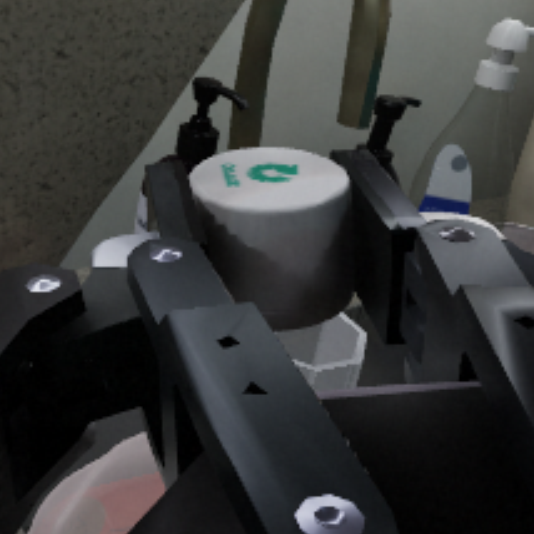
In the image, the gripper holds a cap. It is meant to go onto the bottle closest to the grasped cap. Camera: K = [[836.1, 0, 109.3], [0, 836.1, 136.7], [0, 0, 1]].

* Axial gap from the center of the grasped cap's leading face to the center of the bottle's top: 6.7 mm
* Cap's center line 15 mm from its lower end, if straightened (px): [283, 216]

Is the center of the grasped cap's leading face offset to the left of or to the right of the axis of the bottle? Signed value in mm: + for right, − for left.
-7.7

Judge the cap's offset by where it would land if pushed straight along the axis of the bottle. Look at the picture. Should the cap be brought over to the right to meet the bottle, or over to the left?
right

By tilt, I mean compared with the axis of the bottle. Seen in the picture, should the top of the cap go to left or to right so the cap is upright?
right

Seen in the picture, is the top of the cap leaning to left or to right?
left
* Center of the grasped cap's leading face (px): [267, 284]
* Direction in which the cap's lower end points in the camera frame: [0.06, 0.93, 0.36]
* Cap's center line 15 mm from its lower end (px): [268, 215]
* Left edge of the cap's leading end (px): [185, 275]
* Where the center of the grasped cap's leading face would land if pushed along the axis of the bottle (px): [260, 313]
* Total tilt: 11.0°
